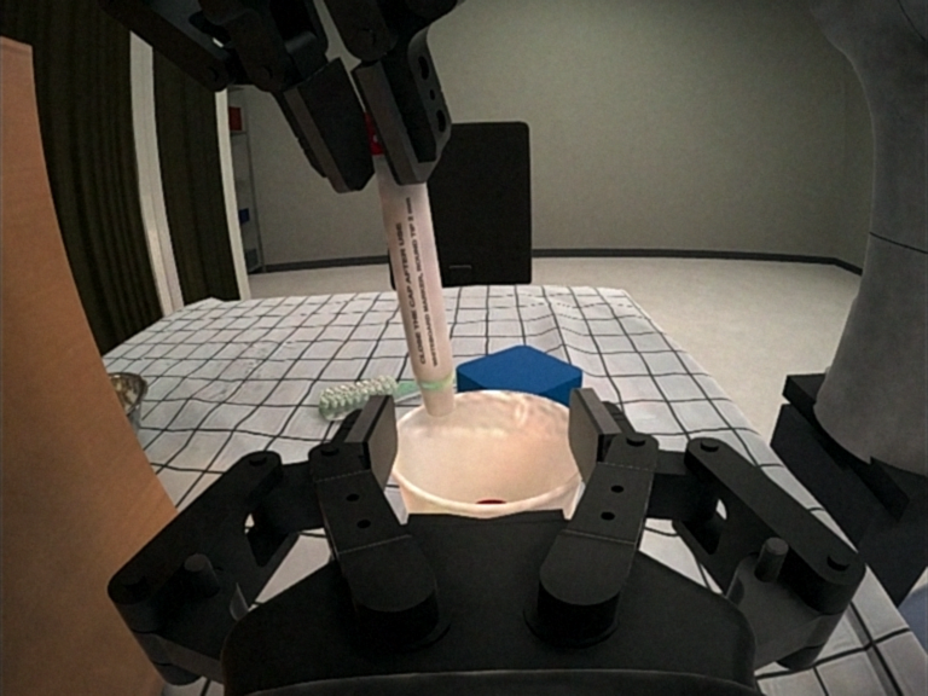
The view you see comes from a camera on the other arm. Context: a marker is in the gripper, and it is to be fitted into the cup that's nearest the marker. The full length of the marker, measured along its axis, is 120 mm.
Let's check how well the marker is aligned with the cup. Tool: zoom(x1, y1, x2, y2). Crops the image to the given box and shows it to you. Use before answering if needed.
zoom(210, 176, 730, 696)
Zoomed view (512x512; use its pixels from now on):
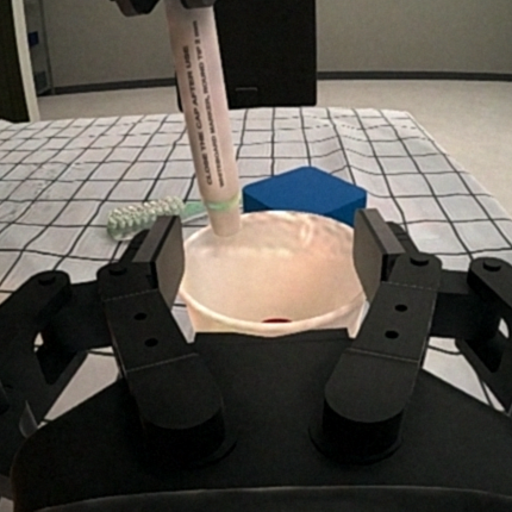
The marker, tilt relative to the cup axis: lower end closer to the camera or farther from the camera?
Farther
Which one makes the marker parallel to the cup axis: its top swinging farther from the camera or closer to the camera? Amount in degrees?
Farther, 3°
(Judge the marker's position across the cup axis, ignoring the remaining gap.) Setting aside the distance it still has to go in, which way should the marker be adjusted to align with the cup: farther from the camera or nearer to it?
Nearer
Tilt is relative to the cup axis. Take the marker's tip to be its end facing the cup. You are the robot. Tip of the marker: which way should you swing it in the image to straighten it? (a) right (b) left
b
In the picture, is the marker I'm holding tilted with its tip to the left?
No
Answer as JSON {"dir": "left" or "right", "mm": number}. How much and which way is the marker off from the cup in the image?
{"dir": "left", "mm": 17.2}
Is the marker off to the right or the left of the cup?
It's off to the left.
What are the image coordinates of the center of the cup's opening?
(274, 258)
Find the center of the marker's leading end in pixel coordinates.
(226, 229)
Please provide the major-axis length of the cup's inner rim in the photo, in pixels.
193 px
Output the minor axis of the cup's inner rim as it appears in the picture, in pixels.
110 px
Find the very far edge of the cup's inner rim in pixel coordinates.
(268, 212)
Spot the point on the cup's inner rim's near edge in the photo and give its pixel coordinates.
(283, 323)
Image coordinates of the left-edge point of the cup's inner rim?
(178, 263)
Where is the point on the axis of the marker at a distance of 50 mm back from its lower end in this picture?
(205, 105)
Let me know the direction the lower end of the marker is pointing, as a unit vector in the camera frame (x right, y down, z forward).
[0.13, 0.89, 0.44]
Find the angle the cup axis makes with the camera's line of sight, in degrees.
56°
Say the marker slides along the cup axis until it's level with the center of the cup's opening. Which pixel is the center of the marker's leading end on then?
(227, 239)
